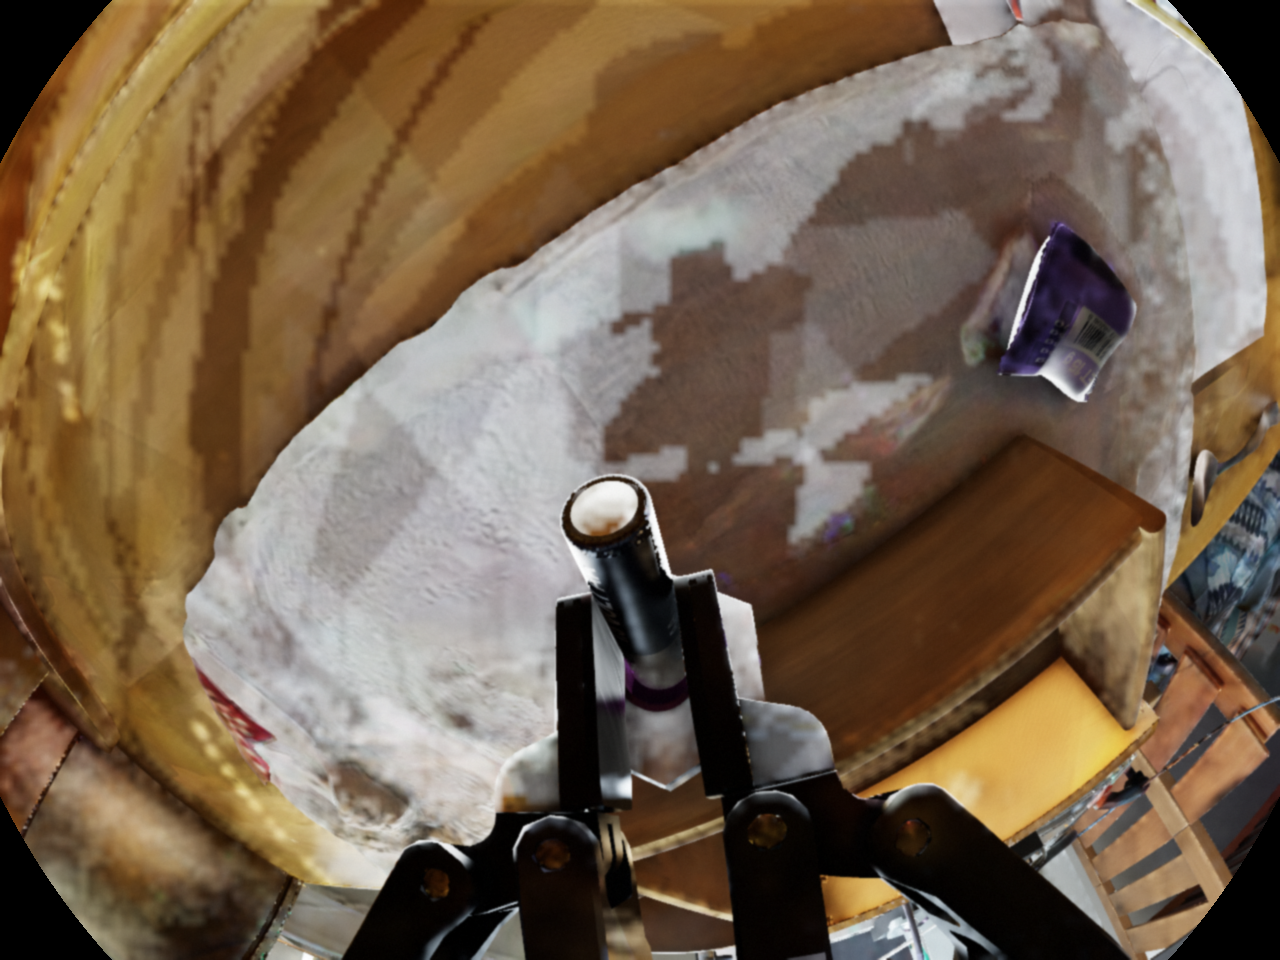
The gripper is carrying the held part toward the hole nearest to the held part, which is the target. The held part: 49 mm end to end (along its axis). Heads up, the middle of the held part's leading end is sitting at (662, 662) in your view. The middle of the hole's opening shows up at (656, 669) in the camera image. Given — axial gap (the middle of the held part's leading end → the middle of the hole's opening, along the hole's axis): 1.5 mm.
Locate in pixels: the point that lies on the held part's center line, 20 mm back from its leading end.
(647, 616)
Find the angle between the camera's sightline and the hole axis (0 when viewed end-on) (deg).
16
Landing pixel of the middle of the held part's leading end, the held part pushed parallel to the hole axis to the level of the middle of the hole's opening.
(662, 664)
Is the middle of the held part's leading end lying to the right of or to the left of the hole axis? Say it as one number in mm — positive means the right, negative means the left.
1.4
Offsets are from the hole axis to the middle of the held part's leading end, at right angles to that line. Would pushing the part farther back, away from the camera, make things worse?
Yes
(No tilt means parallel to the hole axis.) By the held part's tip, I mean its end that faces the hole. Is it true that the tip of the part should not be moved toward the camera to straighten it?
Yes
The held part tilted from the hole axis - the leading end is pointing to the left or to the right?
right
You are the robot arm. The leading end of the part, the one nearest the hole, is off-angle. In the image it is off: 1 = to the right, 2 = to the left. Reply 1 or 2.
1
